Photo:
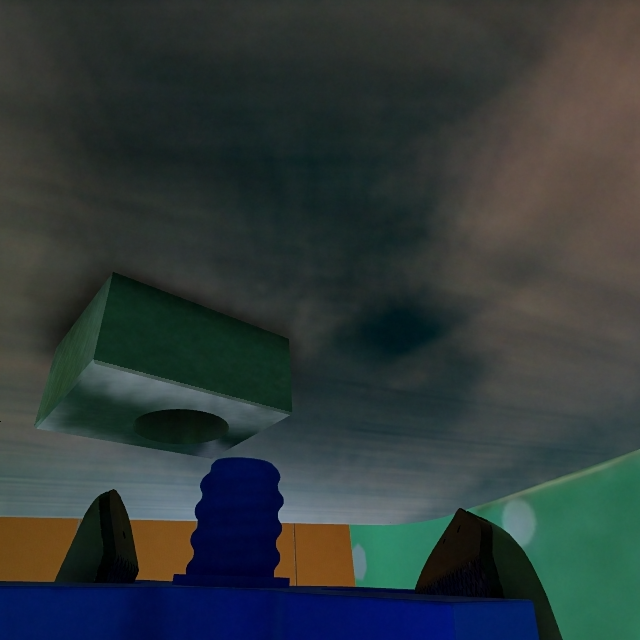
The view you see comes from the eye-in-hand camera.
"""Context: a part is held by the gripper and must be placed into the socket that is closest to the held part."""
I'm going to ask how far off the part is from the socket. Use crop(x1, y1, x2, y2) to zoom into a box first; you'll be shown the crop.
crop(60, 250, 450, 640)
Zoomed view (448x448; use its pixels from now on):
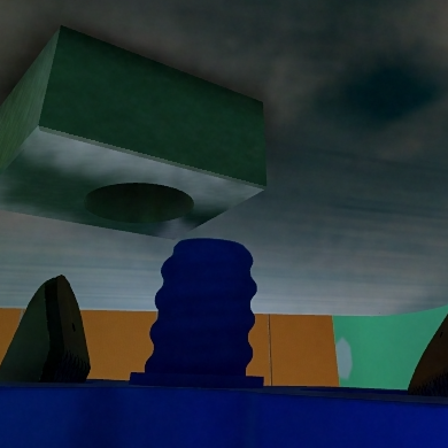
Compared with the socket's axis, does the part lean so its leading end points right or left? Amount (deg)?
right, 5°
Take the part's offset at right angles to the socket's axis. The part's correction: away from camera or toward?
Toward the camera.
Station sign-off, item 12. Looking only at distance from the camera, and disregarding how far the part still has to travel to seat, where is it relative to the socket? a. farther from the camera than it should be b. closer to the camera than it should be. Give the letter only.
a
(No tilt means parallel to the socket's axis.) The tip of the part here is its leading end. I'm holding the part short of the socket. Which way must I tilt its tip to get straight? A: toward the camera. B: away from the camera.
B
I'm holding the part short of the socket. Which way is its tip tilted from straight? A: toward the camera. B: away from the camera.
A
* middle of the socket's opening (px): (139, 204)
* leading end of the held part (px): (213, 245)
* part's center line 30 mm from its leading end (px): (197, 395)
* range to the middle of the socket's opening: 12.2 cm
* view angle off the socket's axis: 68°
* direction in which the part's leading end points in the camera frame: [0.03, -0.87, 0.49]
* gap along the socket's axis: 5.4 mm
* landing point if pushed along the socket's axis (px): (213, 223)
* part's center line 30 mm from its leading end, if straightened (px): (210, 395)
